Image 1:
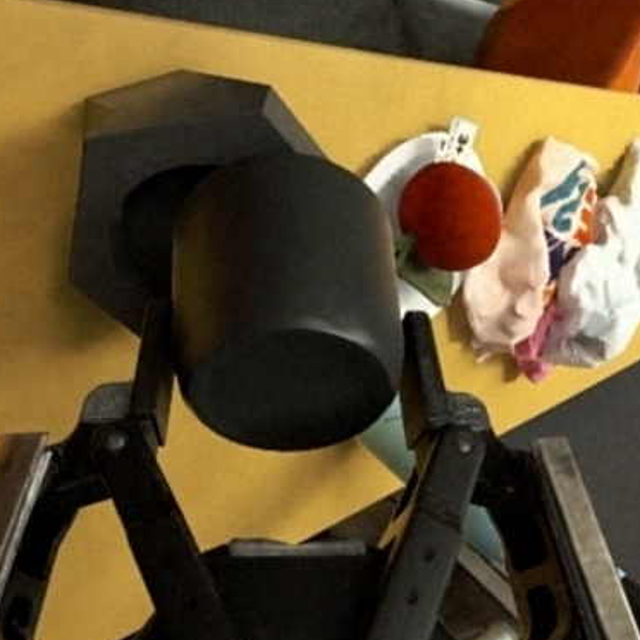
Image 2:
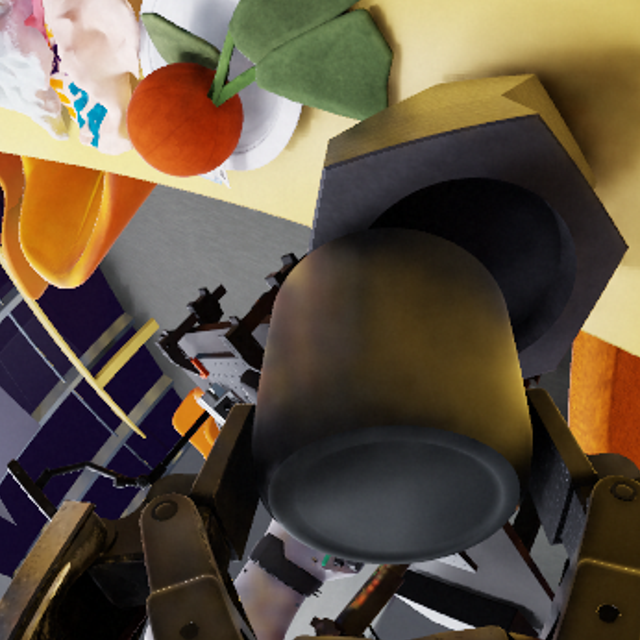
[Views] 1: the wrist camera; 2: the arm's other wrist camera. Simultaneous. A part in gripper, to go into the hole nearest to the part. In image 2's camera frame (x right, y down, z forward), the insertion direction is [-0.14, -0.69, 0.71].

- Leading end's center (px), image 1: [284, 250]
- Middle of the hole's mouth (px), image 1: [214, 262]
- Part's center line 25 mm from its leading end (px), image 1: [285, 294]
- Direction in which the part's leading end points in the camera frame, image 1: [-0.05, -0.67, 0.74]
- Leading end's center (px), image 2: [390, 338]
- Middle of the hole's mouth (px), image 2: [467, 288]
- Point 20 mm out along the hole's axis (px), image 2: [482, 324]
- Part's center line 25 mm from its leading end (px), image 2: [392, 386]
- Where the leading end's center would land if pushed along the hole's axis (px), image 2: [388, 323]
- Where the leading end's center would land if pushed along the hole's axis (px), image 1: [285, 240]
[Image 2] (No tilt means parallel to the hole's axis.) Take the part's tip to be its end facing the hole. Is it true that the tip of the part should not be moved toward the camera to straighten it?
No
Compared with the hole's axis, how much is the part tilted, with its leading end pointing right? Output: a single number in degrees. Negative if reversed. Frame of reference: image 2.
2
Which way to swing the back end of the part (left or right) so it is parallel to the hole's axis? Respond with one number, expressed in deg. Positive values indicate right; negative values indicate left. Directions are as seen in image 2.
2
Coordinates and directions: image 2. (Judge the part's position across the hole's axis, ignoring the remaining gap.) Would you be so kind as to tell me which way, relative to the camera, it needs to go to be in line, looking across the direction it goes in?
Toward the camera
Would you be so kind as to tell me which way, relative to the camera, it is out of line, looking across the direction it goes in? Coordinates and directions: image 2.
Away from the camera
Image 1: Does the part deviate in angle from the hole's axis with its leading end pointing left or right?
Left
